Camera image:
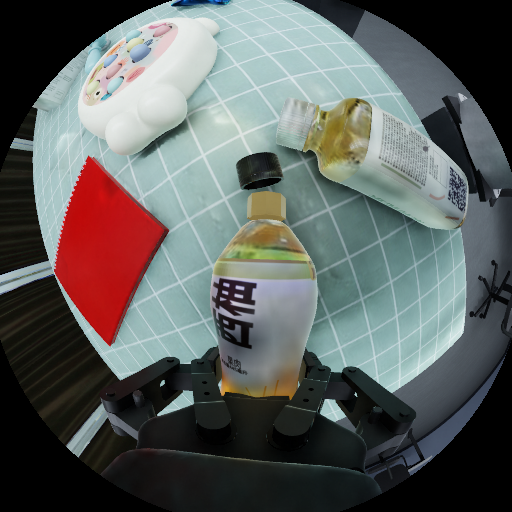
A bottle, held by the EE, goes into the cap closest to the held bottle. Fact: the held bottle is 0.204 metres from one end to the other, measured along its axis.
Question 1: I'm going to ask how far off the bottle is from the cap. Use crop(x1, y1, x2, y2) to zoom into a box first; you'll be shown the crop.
crop(180, 130, 370, 320)
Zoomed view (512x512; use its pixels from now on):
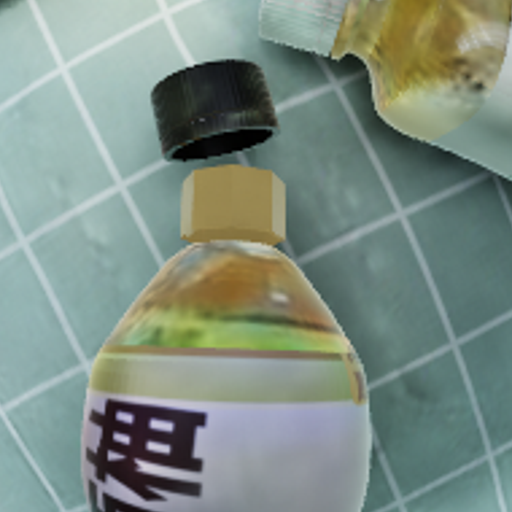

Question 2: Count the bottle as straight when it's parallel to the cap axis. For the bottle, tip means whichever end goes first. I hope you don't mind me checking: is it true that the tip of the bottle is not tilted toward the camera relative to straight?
Yes

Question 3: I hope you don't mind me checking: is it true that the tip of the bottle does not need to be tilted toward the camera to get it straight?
No

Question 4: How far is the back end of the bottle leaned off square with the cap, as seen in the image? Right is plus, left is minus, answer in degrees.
-14°

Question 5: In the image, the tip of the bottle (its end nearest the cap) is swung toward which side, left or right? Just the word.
right

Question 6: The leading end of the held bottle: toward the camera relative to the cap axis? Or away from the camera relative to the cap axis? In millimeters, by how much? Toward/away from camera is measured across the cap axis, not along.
Can't tell exactly from this view: somewhere between 13.0 mm toward and 1.0 mm away. A closer look or another angle would help.

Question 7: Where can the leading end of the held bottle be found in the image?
(233,183)

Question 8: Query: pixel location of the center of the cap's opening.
(222,145)

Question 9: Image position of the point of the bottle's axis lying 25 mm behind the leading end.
(231,281)

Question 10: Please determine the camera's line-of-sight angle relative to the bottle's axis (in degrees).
70

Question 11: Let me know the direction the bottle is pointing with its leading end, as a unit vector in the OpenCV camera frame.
[0.03, -1.00, 0.03]

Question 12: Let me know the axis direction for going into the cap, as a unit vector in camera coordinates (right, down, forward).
[-0.23, -0.96, -0.16]

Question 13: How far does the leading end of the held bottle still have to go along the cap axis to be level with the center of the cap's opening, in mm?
10.7 mm

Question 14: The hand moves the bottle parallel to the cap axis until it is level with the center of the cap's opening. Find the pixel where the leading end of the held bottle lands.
(223,142)

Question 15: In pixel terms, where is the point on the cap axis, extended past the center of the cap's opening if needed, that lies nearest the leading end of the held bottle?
(231,184)

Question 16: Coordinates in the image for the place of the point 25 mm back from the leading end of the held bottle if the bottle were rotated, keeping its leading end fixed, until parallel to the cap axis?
(256,280)
